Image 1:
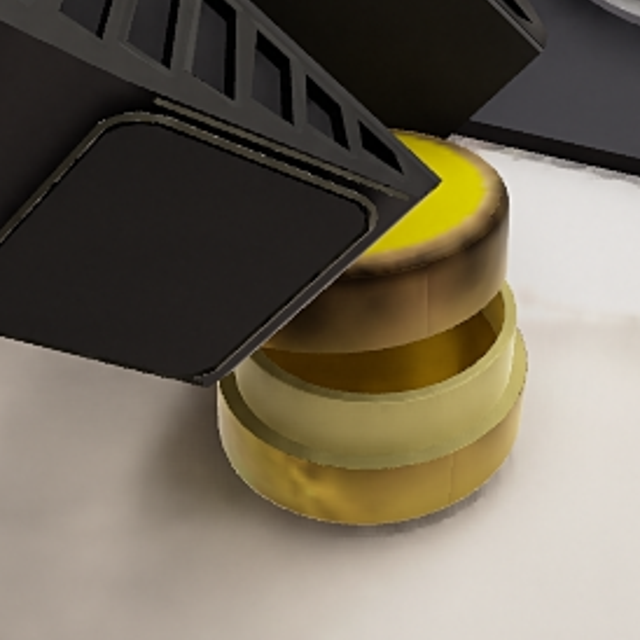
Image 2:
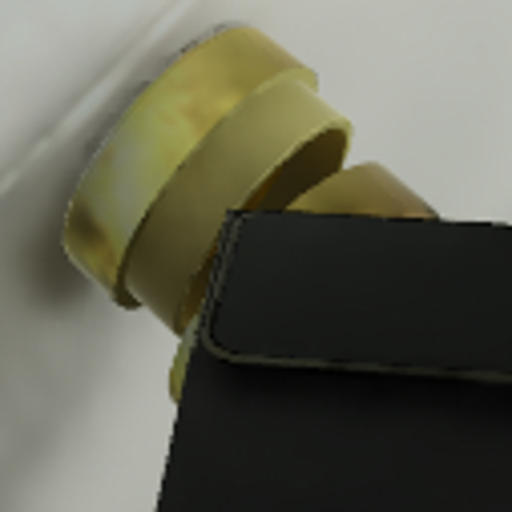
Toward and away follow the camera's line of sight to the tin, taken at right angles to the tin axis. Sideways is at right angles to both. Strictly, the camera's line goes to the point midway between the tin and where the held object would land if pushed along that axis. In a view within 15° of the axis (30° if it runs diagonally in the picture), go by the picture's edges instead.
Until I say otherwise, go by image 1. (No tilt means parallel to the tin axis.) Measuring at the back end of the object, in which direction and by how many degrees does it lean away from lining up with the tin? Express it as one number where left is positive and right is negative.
+3°
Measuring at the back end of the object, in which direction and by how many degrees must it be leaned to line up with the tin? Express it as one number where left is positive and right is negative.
-3°
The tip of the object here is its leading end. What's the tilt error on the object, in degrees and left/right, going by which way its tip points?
3° right
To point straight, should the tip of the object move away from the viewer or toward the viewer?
away
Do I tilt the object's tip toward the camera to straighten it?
No.
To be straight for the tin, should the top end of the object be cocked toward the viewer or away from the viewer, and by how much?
Toward the viewer, 7°
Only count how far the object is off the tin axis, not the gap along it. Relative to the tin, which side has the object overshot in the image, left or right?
Left
